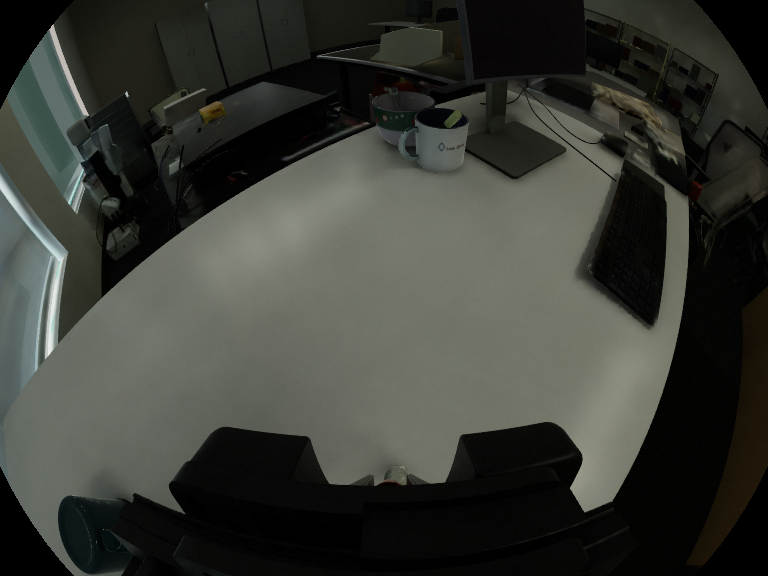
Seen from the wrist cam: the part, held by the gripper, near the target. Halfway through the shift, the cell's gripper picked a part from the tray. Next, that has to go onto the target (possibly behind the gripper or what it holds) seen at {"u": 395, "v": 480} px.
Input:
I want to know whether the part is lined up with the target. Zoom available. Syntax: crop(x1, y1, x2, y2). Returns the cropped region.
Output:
crop(350, 440, 450, 540)
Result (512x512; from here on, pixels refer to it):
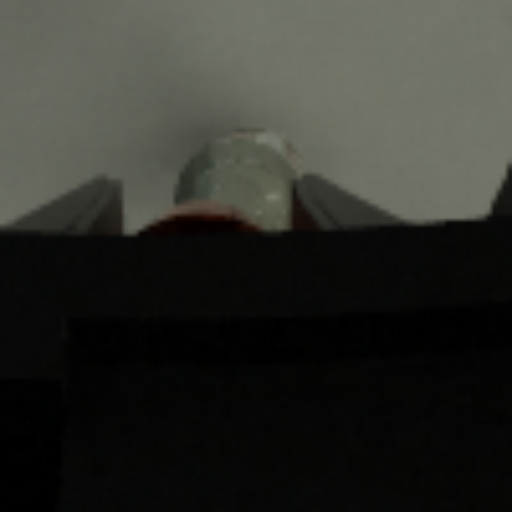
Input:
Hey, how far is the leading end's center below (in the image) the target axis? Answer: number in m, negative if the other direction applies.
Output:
0.0049
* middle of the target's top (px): [234, 207]
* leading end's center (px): [207, 262]
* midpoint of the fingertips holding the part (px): [199, 208]
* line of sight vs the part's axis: 13°
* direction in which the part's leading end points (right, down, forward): [0.08, 0.46, 0.88]
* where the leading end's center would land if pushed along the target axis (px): [211, 245]
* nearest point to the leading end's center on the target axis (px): [233, 220]
